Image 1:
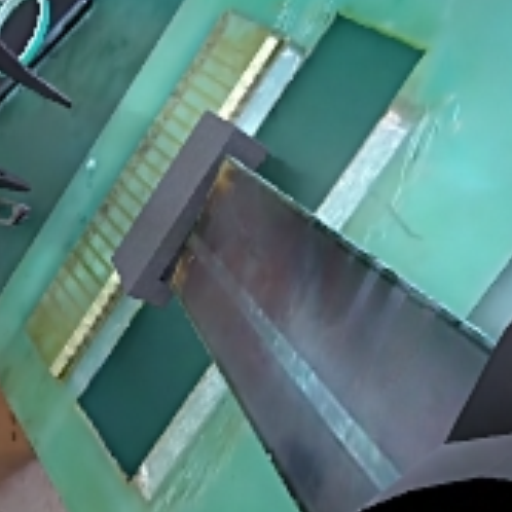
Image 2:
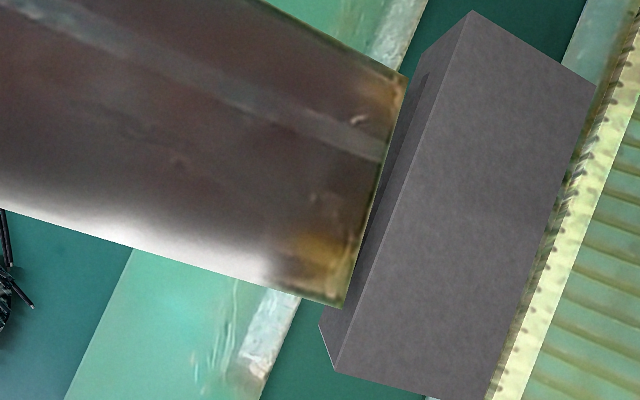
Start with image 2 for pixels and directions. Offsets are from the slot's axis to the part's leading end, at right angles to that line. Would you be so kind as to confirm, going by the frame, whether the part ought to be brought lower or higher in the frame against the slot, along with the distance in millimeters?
Higher, 0.8 mm
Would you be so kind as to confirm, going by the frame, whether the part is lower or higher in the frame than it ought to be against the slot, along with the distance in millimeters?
Lower, 0.8 mm
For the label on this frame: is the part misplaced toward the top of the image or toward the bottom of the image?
Bottom
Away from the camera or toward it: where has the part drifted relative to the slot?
Toward it
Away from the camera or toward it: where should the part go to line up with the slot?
Away from it
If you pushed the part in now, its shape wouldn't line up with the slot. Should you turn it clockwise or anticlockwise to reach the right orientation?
Turn it clockwise.
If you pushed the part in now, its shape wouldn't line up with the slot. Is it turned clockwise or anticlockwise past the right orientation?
It's turned anticlockwise past it.
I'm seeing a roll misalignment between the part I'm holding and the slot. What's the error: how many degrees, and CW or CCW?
10° CCW
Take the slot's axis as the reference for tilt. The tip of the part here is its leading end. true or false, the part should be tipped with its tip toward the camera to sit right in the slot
true
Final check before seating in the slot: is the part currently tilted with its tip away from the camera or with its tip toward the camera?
It is tilted with its tip 2° away from the camera.
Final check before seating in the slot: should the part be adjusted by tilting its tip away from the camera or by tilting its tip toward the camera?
It should be adjusted by tilting its tip 2° toward the camera.
